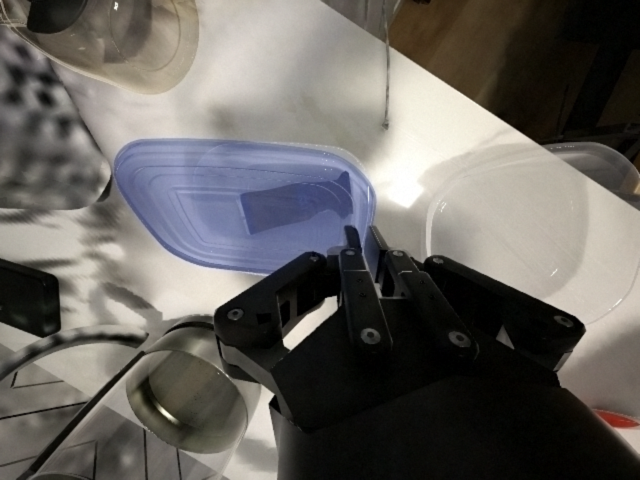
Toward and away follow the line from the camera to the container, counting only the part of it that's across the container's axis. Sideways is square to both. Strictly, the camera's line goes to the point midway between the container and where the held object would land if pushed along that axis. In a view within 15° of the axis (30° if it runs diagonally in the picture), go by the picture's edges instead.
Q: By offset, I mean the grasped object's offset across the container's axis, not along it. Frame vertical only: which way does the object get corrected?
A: Toward the bottom

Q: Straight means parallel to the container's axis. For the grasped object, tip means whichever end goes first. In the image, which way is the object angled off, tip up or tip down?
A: Tip up

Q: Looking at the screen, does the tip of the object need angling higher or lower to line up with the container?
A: Lower

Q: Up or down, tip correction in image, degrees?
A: Down 31.8°

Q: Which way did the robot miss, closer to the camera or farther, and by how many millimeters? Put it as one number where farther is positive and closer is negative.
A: +3.4 mm

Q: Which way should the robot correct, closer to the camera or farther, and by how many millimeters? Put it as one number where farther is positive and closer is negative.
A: -3.4 mm
